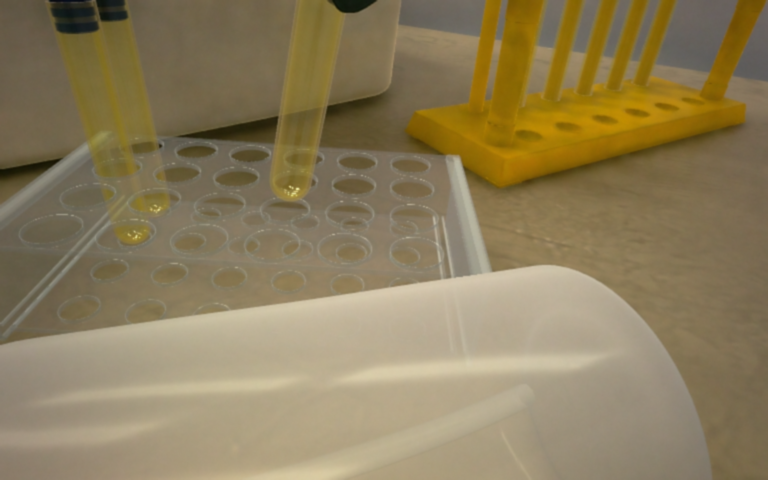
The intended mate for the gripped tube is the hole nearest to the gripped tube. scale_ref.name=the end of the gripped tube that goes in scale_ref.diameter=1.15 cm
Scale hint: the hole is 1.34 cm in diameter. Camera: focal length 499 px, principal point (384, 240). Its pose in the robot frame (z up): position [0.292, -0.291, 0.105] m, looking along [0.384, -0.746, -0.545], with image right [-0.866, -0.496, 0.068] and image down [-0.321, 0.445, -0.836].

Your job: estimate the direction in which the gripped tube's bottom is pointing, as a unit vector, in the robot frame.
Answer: [0.12, 0.16, -0.98]
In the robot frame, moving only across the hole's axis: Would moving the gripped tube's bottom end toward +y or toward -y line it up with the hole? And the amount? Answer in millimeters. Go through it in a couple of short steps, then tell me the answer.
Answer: Move to the right ≈ -0.7 mm, along [-0.76, -0.65, 0.00]
Move away from the viewer ≈ 0.0 mm, along [0.65, -0.76, 0.00]
y: -0.7 × -0.65 + 0.0 × -0.76 = 0.5 mm
So: 0.5 mm +y
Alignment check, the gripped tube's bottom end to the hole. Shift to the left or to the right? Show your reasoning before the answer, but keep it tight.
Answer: Bottom at (287, 199), hole at (285, 208)
Gap along the axis ≈ 3.0 mm
Pushed straight in, it lands at (287, 208)
Its miss has a component of 2.5 px to the right
Scale that way ≈ 3.54 px/mm
Offset = 2.5 / 3.54 = 0.7 mm
So: Left
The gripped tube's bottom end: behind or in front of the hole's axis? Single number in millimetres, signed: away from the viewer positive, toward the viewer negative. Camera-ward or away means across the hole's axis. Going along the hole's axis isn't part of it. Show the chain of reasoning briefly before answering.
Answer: Bottom at (287, 199), hole at (285, 208)
Gap along the axis ≈ 3.0 mm
Pushed straight in, it lands at (287, 208)
Its miss has a component of 0.0 px away from the viewer
Scale that way ≈ 1.73 px/mm
Offset = 0.0 / 1.73 = 0.0 mm
So: 0.0
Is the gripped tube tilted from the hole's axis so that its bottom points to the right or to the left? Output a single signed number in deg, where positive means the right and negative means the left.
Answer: -11
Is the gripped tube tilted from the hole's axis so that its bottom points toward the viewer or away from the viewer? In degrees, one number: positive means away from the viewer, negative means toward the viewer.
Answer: -3
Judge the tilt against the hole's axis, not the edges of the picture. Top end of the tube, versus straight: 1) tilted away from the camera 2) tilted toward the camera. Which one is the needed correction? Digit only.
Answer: 2
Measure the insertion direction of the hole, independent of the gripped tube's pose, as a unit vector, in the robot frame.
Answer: [0.00, 0.00, -1.00]
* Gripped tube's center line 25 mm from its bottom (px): (302, 114)
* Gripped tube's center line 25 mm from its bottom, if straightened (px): (283, 113)
